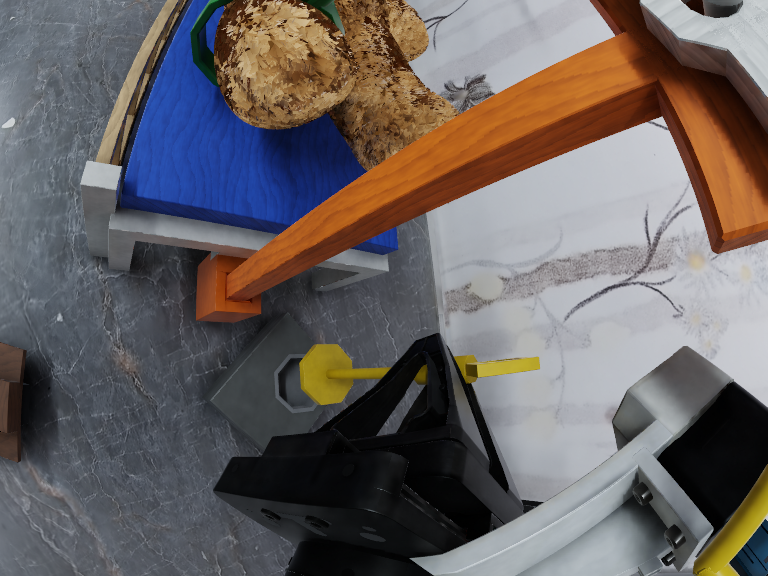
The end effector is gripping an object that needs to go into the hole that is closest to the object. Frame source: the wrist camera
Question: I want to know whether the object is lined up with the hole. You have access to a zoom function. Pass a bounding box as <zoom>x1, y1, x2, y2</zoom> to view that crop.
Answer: <zoom>190, 186, 580, 576</zoom>
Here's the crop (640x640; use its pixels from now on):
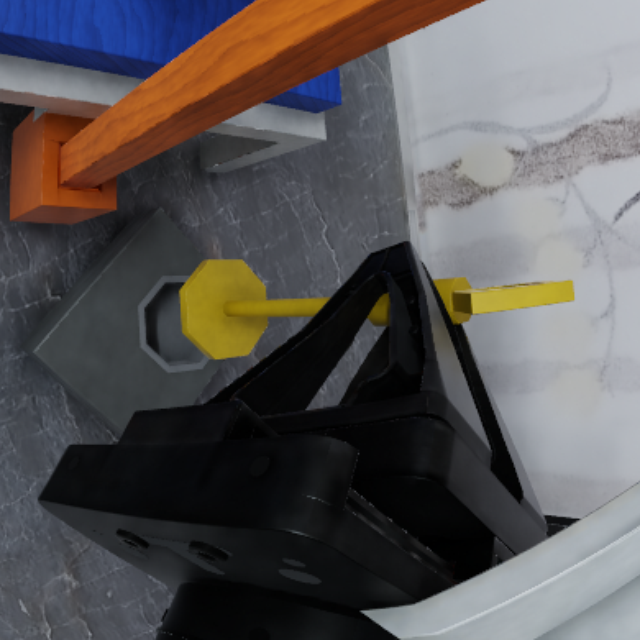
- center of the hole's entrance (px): (182, 323)
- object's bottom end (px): (221, 308)
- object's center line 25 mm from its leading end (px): (262, 308)
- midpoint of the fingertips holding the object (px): (408, 279)
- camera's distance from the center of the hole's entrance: 27.6 cm
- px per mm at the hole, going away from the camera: 1.8
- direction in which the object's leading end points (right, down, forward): [-0.70, 0.19, 0.69]
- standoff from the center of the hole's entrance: 51.1 mm
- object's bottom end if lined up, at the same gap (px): (245, 327)
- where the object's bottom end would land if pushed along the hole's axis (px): (161, 307)
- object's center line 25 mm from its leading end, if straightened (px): (260, 308)
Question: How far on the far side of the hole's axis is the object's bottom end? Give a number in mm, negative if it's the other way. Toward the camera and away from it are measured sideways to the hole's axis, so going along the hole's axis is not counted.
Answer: -11.8
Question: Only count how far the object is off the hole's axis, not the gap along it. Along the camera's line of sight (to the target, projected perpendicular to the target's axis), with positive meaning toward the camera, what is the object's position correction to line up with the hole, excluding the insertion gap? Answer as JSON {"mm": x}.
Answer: {"mm": -11.8}
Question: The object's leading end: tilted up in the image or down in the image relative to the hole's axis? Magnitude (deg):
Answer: 0 degrees
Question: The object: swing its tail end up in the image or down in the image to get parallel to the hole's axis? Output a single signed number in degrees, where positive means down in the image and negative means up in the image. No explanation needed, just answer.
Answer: 0
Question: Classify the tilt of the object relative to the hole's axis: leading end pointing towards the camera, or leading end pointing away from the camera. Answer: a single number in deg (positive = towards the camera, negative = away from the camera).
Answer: 1
